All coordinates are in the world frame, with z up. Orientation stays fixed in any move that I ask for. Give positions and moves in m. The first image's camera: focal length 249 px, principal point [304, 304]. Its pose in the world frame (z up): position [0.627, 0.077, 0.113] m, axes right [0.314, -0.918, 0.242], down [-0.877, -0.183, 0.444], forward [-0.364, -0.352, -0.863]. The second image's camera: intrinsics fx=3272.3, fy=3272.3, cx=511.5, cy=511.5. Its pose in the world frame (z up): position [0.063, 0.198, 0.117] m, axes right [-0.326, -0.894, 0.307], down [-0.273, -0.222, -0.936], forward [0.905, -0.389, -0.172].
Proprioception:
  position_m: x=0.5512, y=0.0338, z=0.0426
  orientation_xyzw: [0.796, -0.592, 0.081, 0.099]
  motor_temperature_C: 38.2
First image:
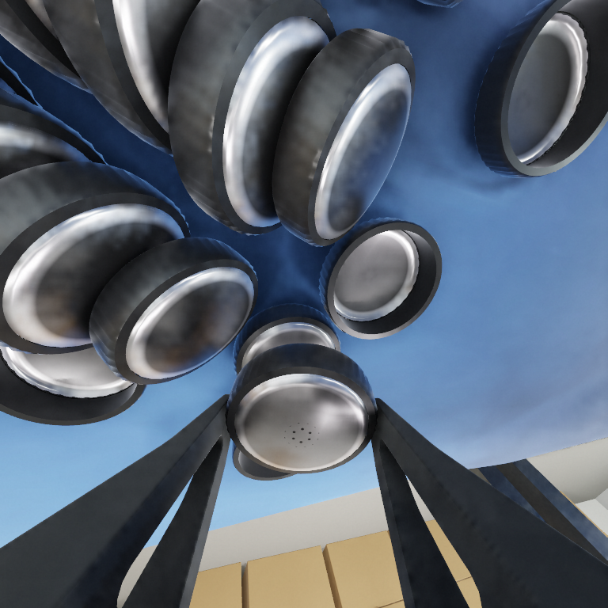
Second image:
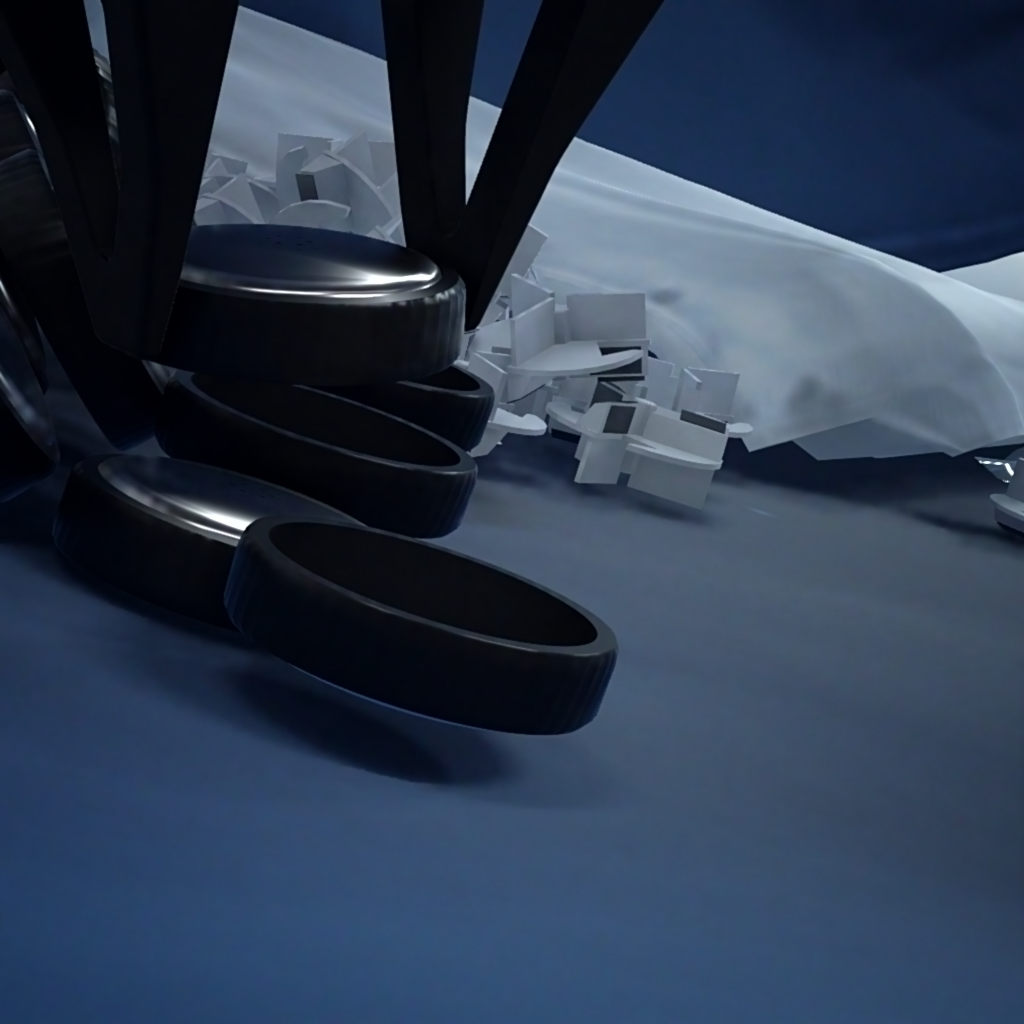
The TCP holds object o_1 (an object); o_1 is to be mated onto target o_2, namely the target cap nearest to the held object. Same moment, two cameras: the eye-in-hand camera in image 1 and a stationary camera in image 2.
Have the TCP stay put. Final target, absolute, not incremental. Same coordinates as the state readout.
x=0.5512, y=0.0338, z=0.0426
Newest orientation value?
[0.796, -0.592, 0.081, 0.099]
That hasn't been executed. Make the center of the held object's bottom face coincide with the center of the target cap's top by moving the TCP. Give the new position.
x=0.5485, y=0.0320, z=0.0185
